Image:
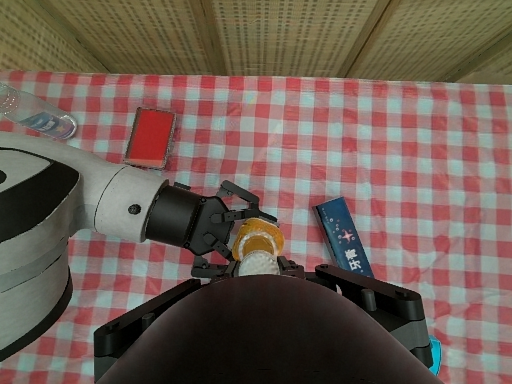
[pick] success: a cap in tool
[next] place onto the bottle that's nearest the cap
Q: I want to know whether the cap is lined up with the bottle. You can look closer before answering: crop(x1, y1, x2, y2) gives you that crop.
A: crop(210, 210, 310, 310)
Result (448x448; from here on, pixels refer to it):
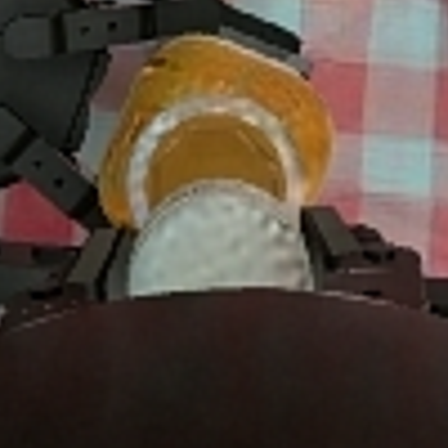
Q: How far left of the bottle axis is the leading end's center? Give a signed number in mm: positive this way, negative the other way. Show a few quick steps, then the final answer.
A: Leading end at (219, 266), bottle at (215, 193)
Gap along the axis ≈ 17.2 mm
Pushed straight on, it lands at (219, 244)
Its miss has a component of 4.1 px right
Scale that way ≈ 4.48 px/mm
Offset = 4.1 / 4.48 = 0.9 mm
So: -0.9
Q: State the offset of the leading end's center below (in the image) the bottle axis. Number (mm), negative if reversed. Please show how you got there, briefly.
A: Leading end at (219, 266), bottle at (215, 193)
Gap along the axis ≈ 17.2 mm
Pushed straight on, it lands at (219, 244)
Its miss has a component of 51.3 px down in the image
Scale that way ≈ 4.63 px/mm
Offset = 51.3 / 4.63 = 11.1 mm
So: +11.1
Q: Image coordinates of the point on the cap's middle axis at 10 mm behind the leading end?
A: (220, 286)
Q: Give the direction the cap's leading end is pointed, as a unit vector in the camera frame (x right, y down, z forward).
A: [0.00, 0.04, 1.00]
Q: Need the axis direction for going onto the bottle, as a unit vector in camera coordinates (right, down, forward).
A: [0.02, 0.12, 0.99]
